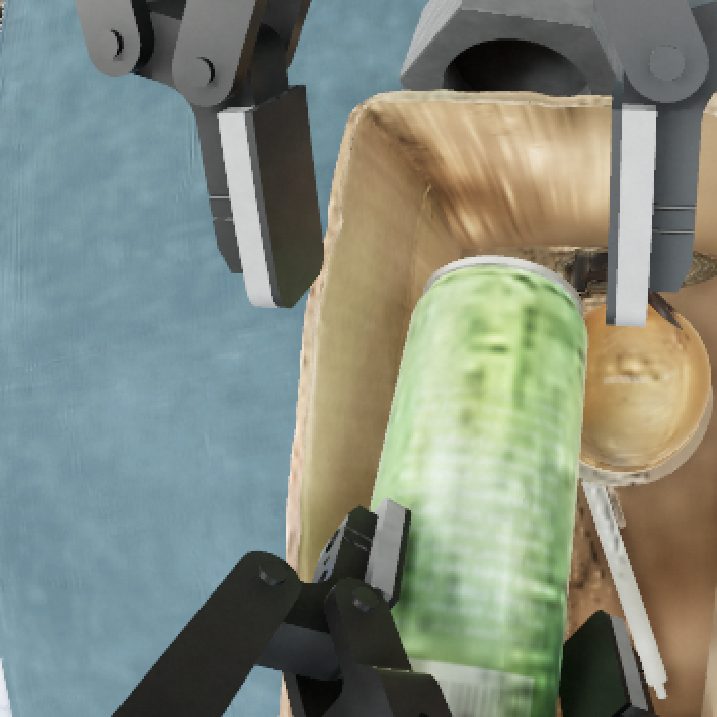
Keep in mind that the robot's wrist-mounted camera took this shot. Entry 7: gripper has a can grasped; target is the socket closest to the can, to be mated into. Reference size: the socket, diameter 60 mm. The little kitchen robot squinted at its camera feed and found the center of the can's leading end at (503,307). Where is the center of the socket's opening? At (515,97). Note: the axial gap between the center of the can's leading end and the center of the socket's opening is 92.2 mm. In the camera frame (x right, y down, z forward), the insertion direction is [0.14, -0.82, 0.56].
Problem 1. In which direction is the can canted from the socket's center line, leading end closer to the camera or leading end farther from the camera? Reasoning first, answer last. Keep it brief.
If it were straight, the can would be seen about 60° from end-on
It's seen about 56° from end-on
Its back end leans 60 - 56 = 4° closer to the camera, so its leading end points farther from the camera
=> farther
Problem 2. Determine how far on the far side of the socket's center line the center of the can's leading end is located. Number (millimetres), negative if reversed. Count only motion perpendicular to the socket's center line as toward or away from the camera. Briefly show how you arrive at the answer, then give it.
Leading end at (503,307), socket at (515,97)
Gap along the axis ≈ 92.2 mm
Pushed straight in, it lands at (535,108)
Its miss has a component of 7.7 px farther from the camera
Scale that way ≈ 1.78 px/mm
Offset = 7.7 / 1.78 = 4.3 mm
=> 4.3
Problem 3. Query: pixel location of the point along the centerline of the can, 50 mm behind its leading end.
(482,446)
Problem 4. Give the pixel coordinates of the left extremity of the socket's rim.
(441,84)
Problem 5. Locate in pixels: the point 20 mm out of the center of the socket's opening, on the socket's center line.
(508,133)
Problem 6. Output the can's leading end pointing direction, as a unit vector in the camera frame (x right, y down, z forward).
[0.11, -0.77, 0.62]
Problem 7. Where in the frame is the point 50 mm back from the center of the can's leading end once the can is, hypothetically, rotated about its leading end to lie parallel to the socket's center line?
(479,450)
